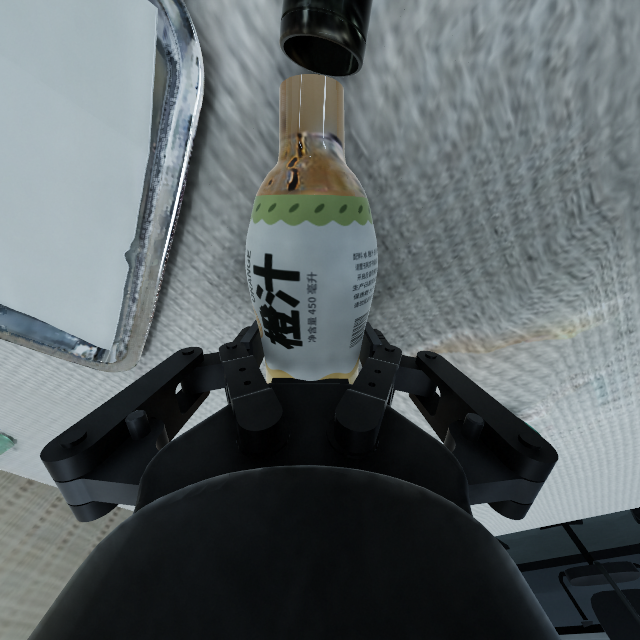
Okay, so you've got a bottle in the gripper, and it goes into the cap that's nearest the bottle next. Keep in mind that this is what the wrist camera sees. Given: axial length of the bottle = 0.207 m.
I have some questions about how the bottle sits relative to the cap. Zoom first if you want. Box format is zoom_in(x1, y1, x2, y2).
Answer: zoom_in(100, 0, 470, 370)
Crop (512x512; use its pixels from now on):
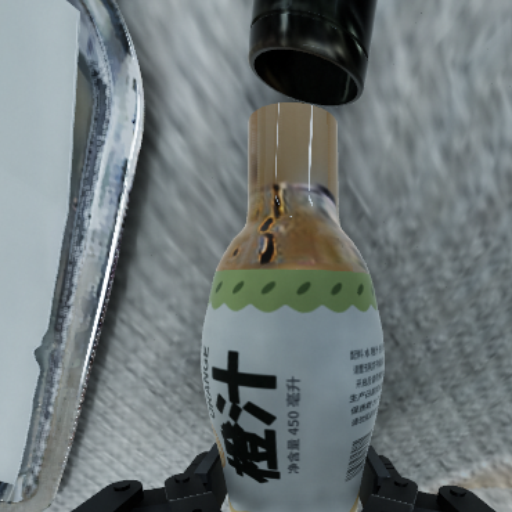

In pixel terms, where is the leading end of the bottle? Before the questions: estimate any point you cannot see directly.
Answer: (293, 126)

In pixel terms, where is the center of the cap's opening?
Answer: (306, 80)

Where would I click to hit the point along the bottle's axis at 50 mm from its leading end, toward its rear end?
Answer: (293, 311)

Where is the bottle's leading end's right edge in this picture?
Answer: (337, 128)

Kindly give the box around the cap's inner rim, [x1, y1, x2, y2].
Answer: [254, 48, 357, 104]

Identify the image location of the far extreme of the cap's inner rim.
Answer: (303, 101)

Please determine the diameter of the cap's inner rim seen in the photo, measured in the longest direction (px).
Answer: 108 px

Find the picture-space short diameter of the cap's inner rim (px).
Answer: 47 px

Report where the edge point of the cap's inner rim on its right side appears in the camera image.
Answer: (357, 95)

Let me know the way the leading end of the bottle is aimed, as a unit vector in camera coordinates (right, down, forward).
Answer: [0.01, -0.90, -0.44]

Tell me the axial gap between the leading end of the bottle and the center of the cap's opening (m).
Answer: 0.0089 m

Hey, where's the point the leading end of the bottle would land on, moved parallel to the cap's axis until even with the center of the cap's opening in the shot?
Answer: (297, 82)

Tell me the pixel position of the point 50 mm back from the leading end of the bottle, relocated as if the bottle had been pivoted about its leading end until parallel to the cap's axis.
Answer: (273, 307)

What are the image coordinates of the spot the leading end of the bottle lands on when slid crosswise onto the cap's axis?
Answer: (301, 125)

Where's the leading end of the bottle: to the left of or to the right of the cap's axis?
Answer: Left

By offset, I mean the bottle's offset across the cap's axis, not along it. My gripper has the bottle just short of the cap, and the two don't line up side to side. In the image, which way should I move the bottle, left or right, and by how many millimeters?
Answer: Right, 2.3 mm

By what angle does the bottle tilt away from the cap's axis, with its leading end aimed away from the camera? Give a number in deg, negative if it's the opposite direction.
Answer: 6

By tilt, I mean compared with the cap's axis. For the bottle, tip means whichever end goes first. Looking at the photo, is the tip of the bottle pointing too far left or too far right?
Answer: It's pointing too far left.

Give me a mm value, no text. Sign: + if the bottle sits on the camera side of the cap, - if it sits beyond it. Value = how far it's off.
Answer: -2.7
